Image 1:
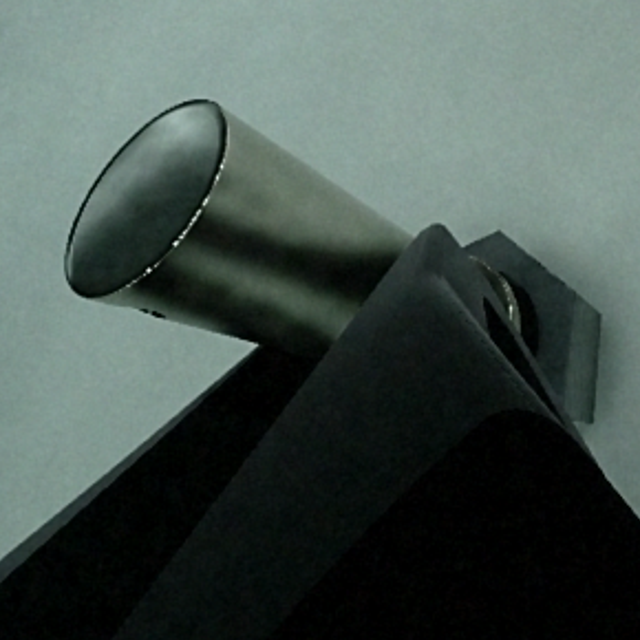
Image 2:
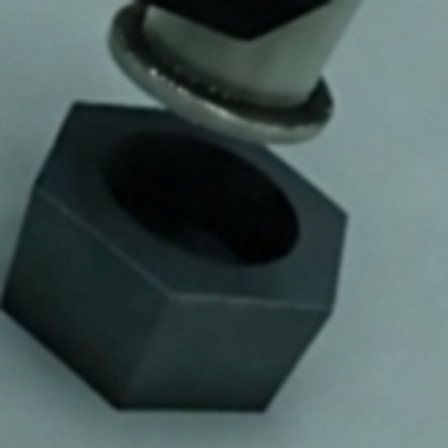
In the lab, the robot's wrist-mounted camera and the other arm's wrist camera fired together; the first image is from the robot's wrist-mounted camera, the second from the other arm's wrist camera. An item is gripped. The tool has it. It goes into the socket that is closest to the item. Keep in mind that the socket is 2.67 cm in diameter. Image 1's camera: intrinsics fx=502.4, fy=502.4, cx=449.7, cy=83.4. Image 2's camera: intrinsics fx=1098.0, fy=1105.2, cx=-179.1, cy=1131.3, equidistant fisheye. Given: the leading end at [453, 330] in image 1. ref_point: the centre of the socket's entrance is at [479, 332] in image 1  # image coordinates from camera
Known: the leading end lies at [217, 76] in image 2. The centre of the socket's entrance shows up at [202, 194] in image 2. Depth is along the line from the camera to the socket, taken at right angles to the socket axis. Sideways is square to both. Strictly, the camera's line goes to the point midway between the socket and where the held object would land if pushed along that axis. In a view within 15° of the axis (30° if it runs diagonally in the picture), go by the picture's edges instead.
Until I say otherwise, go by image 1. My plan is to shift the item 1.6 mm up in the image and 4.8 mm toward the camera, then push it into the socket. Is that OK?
Not yet. That move goes the wrong way. Shift the item 1.6 mm up in the image and 4.8 mm away from the camera. Then guide it straight in.
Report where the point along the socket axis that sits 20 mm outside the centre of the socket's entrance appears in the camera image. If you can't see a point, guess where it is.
[437, 313]
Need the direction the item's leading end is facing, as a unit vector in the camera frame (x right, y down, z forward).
[0.45, 0.55, 0.70]
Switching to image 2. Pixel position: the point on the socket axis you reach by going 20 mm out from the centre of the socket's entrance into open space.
[253, 84]
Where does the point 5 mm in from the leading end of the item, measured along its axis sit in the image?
[232, 46]
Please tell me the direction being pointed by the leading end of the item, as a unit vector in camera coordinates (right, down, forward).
[-0.07, 0.00, 1.00]
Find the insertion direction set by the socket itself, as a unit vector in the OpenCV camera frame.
[-0.04, 0.01, 1.00]
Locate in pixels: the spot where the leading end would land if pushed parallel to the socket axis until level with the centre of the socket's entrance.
[167, 192]
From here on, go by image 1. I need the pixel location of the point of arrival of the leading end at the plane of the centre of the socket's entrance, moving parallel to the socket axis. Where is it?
[496, 347]
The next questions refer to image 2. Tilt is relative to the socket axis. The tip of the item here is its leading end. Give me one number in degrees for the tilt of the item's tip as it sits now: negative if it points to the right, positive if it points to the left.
+2°
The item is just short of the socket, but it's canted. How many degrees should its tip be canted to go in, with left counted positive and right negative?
-2°
